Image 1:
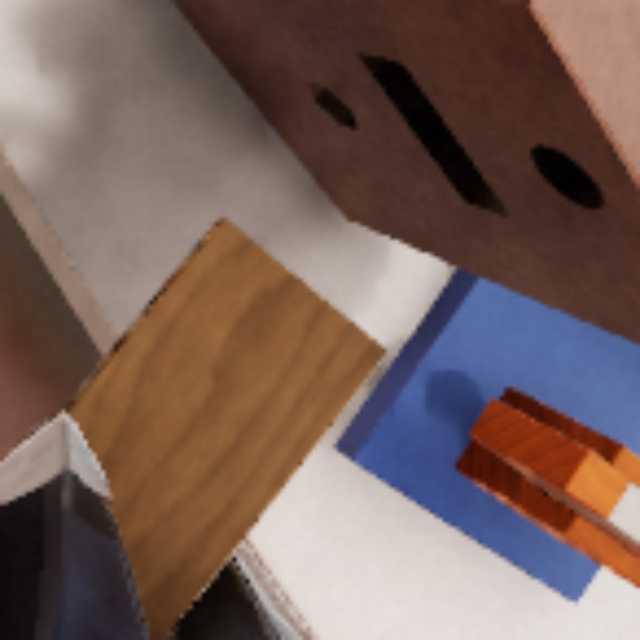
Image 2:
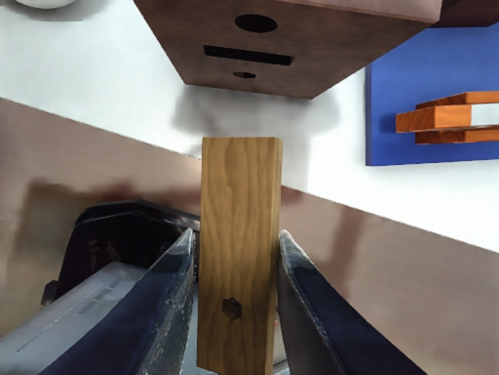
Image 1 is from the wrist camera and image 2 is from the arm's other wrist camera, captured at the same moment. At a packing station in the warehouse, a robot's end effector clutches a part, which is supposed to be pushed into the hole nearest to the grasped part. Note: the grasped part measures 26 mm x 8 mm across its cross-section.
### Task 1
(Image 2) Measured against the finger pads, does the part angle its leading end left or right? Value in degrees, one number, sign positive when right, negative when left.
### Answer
0
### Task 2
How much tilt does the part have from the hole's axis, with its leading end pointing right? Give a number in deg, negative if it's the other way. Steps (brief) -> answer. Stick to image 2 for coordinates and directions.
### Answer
Leading end at [242, 137]
50 mm back along its center line: [236, 286]
If it were straight, that would be at [227, 284]
The difference has a component of 9.3 px right
At about 2.93 px/mm, that's 9.3 / 2.93 = 3.2 mm
Its back end leans asin(3.2 / 50) = 4° that way, so its leading end points left
Final answer: -4
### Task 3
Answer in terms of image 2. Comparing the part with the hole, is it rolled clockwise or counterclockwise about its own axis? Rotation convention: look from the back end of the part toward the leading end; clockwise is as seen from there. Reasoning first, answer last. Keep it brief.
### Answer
Across its leading end, its midline runs from [207, 137] to [280, 137]
Matched to the hole, that would run from [201, 135] to [281, 139]
So it's rolled about 27° counterclockwise
Final answer: counterclockwise
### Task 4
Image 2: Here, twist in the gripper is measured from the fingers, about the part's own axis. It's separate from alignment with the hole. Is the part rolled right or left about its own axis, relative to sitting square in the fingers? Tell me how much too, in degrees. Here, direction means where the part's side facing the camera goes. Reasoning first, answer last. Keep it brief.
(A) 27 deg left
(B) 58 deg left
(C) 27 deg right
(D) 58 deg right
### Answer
Across its leading end, its midline runs from [207, 137] to [280, 137]
Square in the fingers, that would run from [202, 135] to [281, 139]
So it's rolled about 27° left
Final answer: A
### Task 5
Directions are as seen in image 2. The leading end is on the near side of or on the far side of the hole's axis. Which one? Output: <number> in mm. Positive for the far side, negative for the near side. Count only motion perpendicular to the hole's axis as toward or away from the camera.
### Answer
+0.3
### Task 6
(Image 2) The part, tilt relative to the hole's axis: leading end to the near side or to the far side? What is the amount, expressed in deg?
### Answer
far side, 2 deg
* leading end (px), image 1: [301, 285]
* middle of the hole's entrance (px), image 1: [435, 137]
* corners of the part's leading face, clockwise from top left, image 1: [214, 221], [224, 214], [390, 351], [373, 350]
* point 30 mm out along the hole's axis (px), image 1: [277, 309]
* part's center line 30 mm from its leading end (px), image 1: [149, 477]
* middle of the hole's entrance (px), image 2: [248, 56]
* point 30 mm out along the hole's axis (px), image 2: [239, 150]
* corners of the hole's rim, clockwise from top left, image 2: [202, 44], [296, 56], [289, 66], [205, 55]
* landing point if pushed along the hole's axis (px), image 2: [250, 56]
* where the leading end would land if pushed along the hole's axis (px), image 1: [435, 139]
